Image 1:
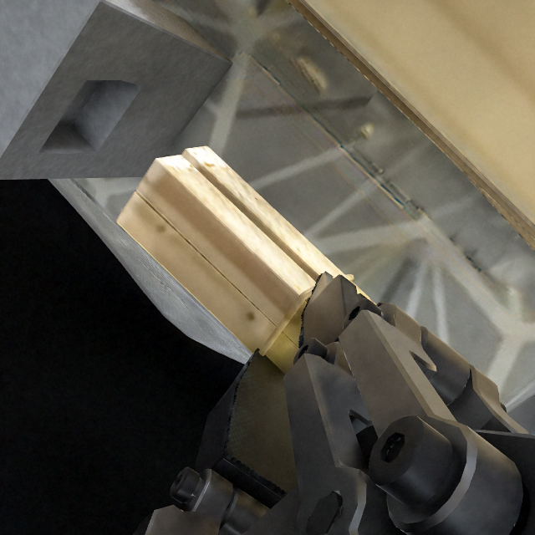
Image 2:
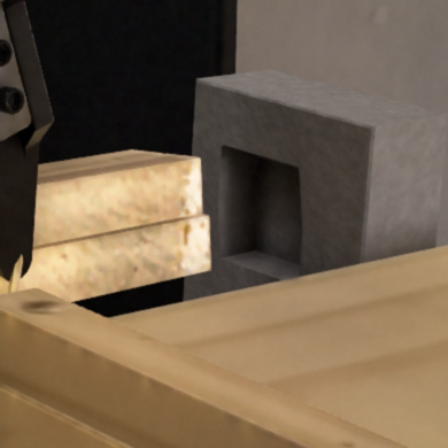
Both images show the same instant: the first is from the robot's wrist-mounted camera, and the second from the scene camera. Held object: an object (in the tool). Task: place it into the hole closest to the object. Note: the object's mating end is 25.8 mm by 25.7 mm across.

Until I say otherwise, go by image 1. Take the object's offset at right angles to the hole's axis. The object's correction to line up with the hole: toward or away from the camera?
Away
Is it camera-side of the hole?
Yes.
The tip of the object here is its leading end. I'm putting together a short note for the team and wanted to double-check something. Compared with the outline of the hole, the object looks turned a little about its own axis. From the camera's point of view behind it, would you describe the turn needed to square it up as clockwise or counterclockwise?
Clockwise
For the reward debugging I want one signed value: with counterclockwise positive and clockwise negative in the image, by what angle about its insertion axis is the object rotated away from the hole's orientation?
7.8°
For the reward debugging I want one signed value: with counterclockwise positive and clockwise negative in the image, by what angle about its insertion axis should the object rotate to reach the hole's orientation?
-7.8°
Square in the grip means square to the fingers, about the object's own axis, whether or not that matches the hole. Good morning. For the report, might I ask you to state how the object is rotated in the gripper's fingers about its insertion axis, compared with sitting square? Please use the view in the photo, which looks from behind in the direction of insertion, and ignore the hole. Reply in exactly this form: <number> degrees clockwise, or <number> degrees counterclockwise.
6.6 degrees counterclockwise
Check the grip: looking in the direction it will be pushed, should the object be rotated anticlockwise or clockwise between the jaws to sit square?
It should be rotated clockwise between the jaws.
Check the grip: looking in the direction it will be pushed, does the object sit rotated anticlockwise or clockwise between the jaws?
It sits rotated anticlockwise between the jaws.
